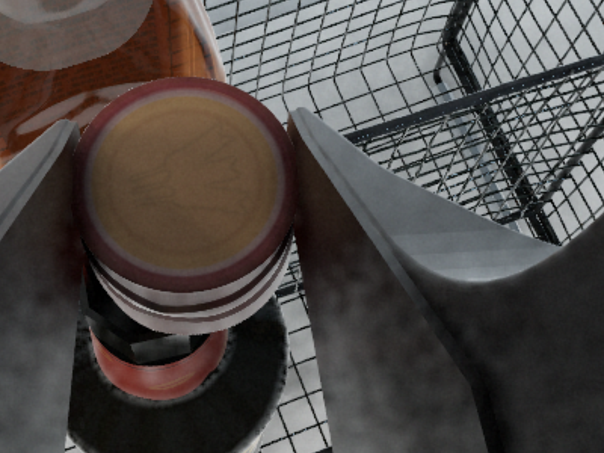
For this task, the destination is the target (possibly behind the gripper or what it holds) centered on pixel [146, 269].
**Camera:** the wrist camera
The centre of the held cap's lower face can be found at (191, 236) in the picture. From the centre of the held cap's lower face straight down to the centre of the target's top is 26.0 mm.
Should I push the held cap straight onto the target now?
Not yet. Tilt the held cap's rear end 2° toward the bottom of the picture, pivoting on its lower end. Move the held cap 9 mm to the left and 2 mm toward the top of the picture. Then push it straight on.
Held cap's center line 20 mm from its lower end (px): (185, 190)
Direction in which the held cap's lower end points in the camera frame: [-0.01, 0.42, 0.91]
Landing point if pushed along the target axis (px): (194, 278)
